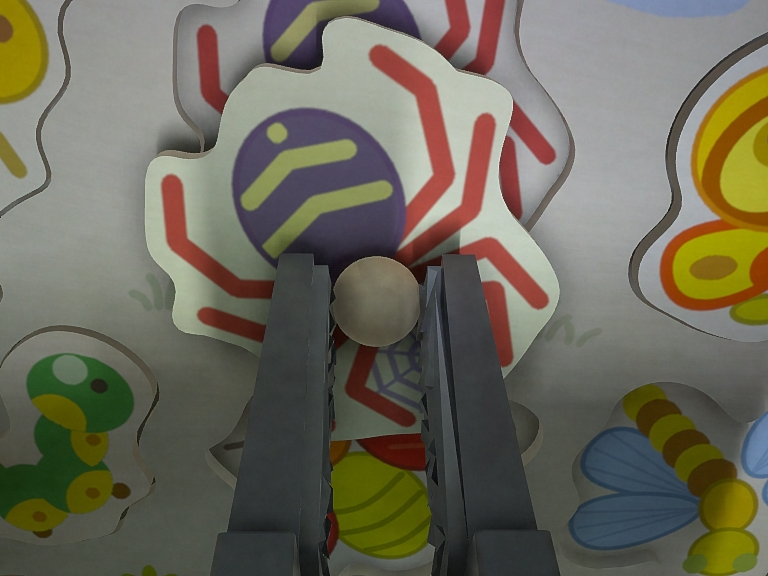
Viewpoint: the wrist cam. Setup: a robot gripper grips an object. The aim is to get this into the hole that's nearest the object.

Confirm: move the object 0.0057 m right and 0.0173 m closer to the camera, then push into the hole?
Yes. It's already straight, so go ahead.

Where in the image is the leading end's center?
x=363, y=248

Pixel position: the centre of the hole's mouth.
x=385, y=114

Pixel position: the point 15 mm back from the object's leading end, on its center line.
x=365, y=288

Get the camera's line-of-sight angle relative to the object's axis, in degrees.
21.0°

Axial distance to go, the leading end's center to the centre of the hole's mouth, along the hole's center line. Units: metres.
Unclear from nearly end-on: probably 0.0040 to 0.0170 m. A look from the side would settle it.

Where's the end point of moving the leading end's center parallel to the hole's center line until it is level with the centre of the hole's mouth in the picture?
x=361, y=224

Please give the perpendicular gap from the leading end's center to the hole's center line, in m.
0.0182 m
